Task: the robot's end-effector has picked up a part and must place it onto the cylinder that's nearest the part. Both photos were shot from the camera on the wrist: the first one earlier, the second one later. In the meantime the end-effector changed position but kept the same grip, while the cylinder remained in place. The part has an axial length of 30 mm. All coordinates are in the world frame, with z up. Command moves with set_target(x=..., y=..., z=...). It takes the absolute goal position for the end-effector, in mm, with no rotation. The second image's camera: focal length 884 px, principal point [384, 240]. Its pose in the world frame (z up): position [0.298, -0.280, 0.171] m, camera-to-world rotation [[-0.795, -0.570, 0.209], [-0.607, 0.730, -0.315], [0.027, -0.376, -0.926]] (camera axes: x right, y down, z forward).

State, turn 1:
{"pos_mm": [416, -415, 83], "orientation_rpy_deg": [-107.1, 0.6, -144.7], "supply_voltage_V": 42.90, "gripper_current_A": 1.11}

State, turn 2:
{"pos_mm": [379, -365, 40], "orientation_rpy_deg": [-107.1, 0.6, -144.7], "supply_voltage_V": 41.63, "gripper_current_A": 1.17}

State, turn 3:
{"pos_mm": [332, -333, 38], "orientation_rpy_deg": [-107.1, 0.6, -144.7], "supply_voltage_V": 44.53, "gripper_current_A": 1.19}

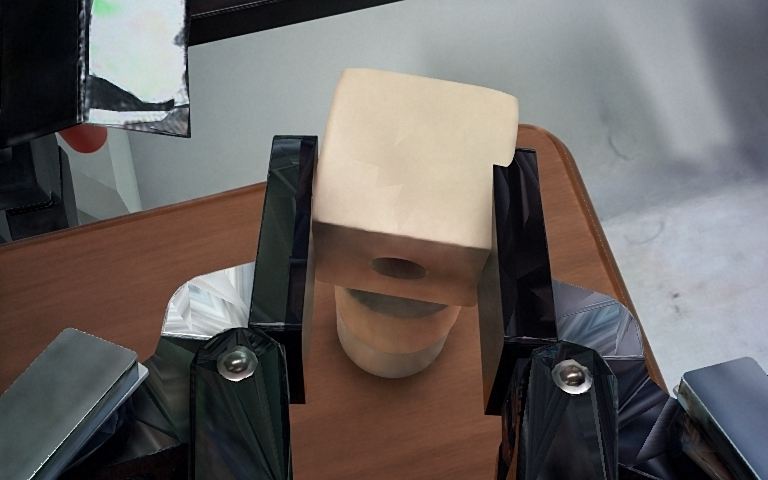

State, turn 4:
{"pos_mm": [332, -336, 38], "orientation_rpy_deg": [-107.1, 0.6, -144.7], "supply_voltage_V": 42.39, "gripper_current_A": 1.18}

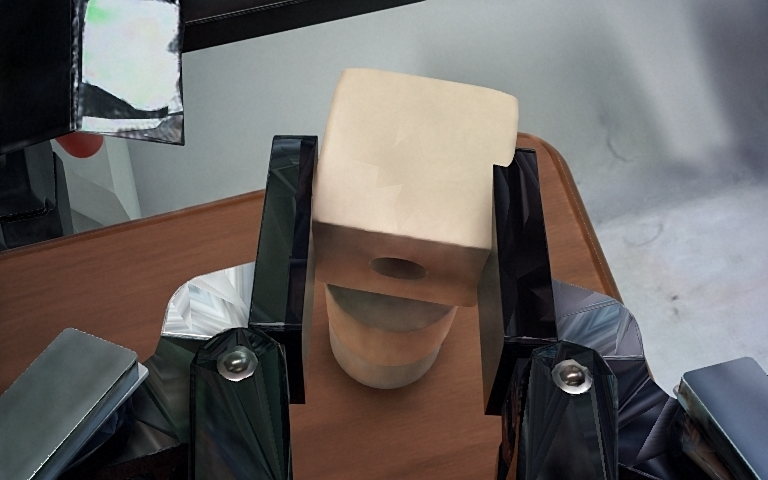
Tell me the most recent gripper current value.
1.18 A
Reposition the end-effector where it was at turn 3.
set_target(x=332, y=-333, z=38)
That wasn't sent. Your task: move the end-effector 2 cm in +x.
set_target(x=352, y=-336, z=38)
